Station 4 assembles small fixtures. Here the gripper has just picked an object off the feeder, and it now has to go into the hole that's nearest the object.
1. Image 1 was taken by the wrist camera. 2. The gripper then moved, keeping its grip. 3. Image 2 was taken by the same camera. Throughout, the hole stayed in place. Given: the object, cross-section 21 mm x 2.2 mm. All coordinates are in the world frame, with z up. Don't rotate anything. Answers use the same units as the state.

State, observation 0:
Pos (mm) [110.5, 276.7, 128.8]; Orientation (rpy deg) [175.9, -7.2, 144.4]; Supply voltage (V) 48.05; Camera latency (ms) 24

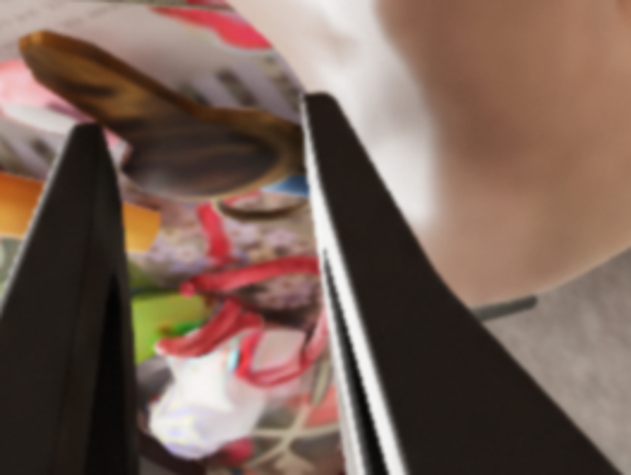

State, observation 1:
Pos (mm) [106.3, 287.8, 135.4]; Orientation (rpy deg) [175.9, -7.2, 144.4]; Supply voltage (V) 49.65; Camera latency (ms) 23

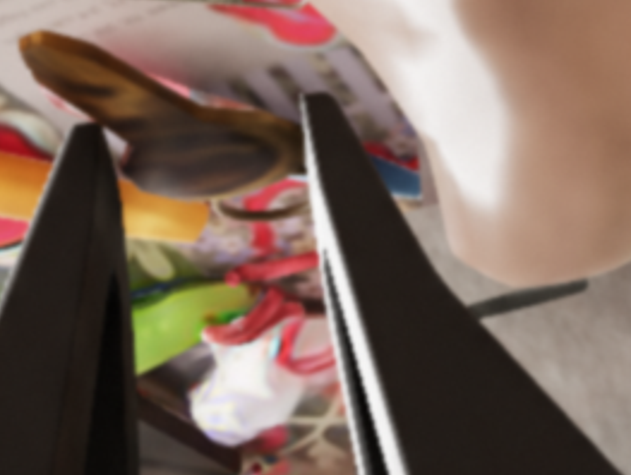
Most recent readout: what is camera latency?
23 ms
